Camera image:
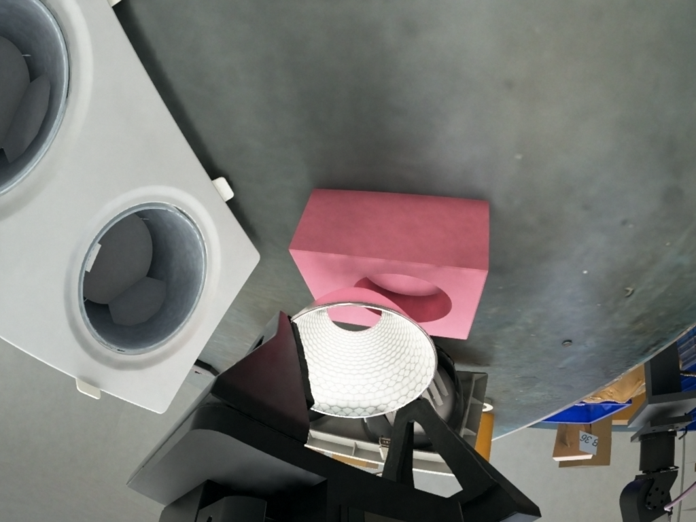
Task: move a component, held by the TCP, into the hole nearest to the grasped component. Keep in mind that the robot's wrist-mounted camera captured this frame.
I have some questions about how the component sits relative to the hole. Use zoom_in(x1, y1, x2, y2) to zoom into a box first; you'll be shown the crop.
zoom_in(260, 160, 540, 440)
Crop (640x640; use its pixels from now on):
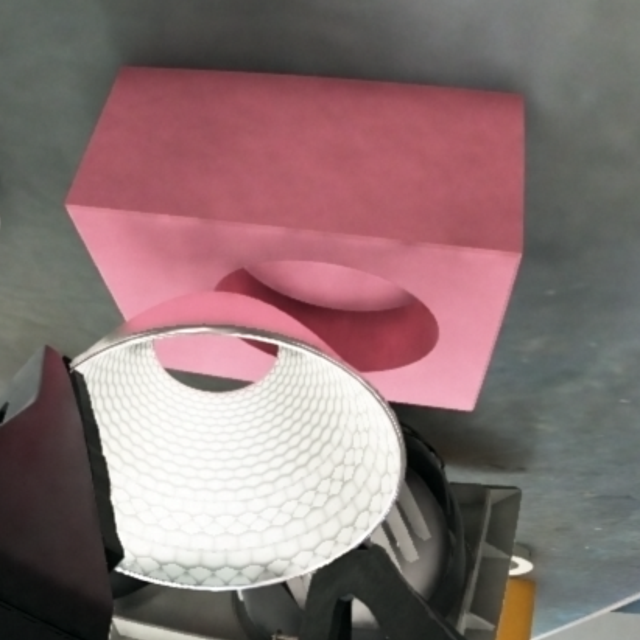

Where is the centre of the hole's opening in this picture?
(324, 323)

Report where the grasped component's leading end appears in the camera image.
(216, 346)

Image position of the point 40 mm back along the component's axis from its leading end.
(210, 478)

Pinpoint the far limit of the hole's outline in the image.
(308, 366)

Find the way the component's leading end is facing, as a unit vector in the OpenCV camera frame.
[0.04, -0.51, 0.86]

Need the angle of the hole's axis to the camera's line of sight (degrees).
63°

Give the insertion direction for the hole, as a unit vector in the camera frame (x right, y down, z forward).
[0.24, -0.82, 0.52]

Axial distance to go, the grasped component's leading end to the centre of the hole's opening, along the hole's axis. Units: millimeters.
12.4 mm

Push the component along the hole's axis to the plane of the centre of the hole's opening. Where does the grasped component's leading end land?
(228, 298)

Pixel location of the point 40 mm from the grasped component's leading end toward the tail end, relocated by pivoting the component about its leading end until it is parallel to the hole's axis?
(170, 515)

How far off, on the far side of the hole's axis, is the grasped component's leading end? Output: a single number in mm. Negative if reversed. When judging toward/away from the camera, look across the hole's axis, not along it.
-1.5

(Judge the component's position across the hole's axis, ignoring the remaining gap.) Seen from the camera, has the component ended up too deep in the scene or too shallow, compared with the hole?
Too shallow

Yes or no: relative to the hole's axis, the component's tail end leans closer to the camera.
Yes

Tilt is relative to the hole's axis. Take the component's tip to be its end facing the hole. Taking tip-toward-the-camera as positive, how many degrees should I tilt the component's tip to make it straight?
28 degrees

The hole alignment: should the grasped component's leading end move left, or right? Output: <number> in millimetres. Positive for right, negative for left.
22.9

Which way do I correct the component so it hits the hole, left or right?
right

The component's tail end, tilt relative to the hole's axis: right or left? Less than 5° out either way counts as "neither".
Right
